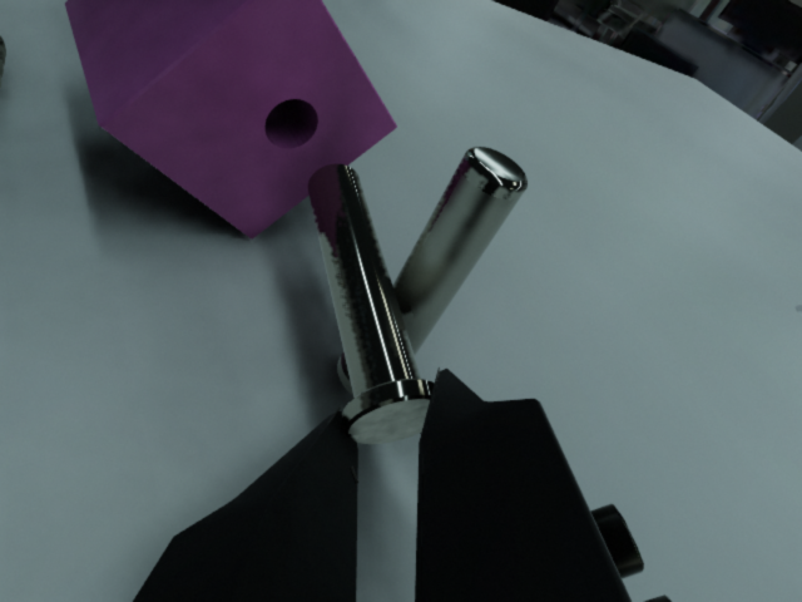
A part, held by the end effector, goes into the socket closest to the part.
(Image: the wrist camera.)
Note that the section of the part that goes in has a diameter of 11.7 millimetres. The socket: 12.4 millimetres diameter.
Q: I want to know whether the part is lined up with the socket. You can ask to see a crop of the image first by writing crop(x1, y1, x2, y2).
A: crop(200, 40, 510, 350)
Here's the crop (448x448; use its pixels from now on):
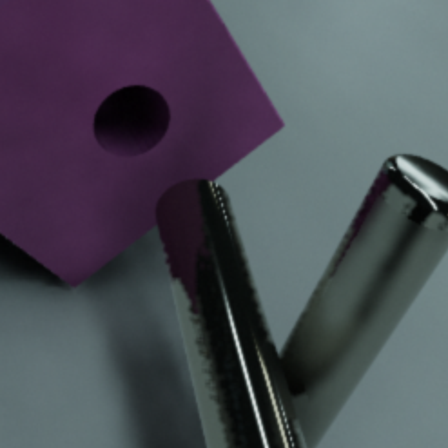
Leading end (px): [192, 205]
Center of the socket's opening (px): [132, 122]
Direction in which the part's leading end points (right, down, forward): [-0.25, -0.79, 0.56]
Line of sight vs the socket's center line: 37°
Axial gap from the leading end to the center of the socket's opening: 14.0 mm
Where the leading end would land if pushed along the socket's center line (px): [159, 153]

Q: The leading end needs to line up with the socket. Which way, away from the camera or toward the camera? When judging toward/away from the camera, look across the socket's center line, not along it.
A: Toward

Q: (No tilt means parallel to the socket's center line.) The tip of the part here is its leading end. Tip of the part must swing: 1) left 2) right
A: 1

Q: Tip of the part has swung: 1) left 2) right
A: 2
